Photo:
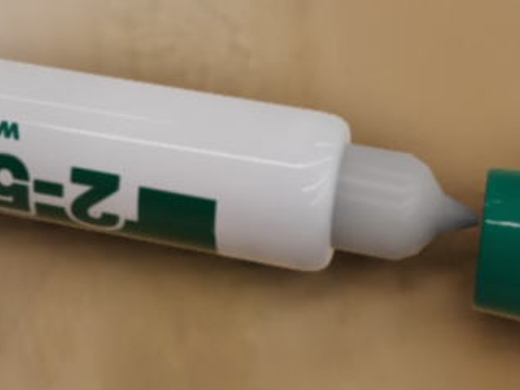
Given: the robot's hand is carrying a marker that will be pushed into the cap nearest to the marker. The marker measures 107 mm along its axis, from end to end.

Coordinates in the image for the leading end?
(479, 220)

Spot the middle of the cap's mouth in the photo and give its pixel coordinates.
(480, 237)

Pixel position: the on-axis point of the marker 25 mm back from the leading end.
(249, 179)

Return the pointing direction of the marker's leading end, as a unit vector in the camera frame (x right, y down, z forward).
[0.94, 0.13, -0.31]

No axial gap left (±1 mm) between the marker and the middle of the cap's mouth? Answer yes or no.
yes

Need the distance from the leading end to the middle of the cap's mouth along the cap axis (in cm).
0.03

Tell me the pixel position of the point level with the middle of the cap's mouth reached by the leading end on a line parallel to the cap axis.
(482, 221)

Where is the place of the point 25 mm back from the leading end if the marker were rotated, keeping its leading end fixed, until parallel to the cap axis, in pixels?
(248, 184)

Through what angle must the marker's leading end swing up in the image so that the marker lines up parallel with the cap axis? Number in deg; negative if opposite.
1

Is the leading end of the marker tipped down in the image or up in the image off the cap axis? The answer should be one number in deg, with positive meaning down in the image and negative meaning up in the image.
1

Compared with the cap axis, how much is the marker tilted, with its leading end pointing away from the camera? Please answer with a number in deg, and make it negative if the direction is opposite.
0
